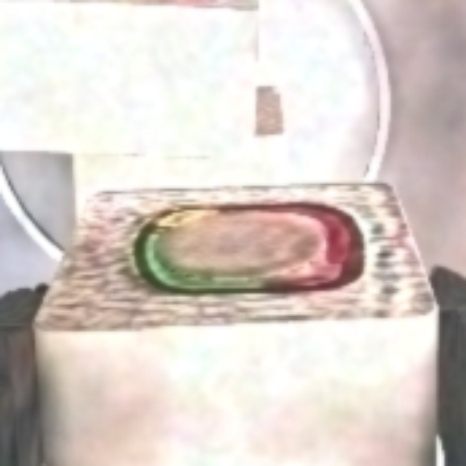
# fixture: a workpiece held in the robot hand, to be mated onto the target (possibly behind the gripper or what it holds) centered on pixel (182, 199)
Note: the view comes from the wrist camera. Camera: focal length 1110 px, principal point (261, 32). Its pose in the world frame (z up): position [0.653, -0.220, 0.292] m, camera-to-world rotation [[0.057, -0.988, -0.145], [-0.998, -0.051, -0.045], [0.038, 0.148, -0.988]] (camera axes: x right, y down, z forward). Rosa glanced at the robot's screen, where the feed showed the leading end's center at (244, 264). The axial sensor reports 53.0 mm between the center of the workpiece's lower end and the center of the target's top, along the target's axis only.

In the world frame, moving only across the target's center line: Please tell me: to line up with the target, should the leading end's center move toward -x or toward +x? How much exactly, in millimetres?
-x, 8 mm

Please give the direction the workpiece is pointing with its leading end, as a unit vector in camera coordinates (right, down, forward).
[-0.01, -0.21, 0.98]

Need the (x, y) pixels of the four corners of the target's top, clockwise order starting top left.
(72, 145), (283, 133), (289, 252), (82, 265)

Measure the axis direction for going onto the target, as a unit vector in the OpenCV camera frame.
[-0.04, -0.15, 0.99]

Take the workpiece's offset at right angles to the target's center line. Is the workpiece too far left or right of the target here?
right

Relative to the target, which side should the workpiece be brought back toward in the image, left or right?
Left

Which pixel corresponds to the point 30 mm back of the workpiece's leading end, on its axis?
(244, 391)

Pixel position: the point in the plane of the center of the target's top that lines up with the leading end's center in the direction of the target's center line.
(237, 155)

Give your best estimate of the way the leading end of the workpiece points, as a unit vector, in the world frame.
[0.07, -0.02, -1.00]

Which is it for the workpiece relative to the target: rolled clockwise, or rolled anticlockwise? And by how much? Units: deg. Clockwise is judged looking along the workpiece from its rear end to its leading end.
clockwise, 1 degree

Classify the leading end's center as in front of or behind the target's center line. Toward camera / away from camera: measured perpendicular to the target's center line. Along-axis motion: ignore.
in front

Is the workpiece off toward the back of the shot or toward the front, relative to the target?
Toward the front

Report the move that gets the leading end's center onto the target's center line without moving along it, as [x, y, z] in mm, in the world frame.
[-8.3, 9.2, 0.0]

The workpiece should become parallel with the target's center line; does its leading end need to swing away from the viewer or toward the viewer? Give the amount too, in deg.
away, 4 degrees

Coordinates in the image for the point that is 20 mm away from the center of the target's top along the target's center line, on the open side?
(177, 237)

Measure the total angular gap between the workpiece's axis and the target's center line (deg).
4 degrees
